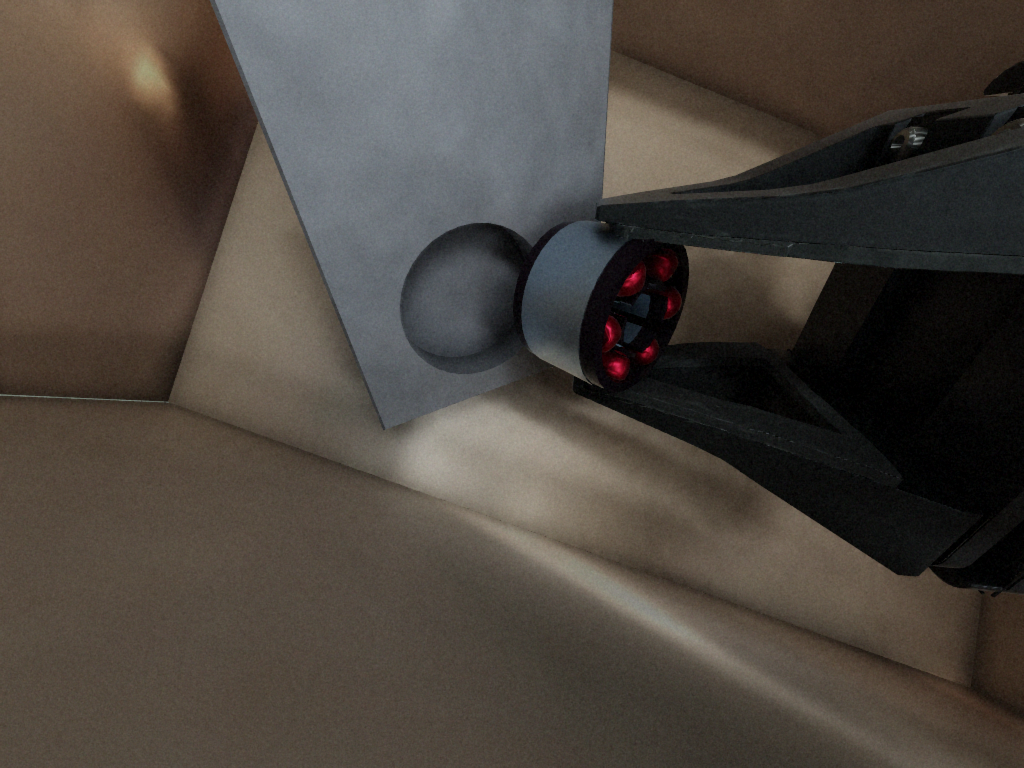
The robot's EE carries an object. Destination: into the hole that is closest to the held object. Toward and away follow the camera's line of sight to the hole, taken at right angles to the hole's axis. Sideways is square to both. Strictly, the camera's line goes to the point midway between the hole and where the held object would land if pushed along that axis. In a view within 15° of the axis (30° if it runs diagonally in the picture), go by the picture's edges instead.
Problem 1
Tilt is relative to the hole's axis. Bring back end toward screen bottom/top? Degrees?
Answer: Toward screen bottom, 10.6°
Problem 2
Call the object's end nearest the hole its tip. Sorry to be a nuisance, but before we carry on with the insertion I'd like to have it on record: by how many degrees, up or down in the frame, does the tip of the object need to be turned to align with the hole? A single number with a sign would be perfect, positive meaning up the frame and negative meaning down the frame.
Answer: +10.6°
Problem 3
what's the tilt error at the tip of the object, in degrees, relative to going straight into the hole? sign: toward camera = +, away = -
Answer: +9.7°
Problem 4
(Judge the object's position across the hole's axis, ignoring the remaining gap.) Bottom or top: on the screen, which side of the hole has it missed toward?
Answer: top
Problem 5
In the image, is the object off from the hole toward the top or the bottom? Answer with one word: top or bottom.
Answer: top
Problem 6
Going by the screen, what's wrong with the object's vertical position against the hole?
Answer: It's high
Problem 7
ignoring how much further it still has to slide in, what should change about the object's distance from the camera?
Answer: make it closer
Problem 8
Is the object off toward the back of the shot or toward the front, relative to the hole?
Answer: Toward the back
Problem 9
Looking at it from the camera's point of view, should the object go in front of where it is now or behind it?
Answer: front
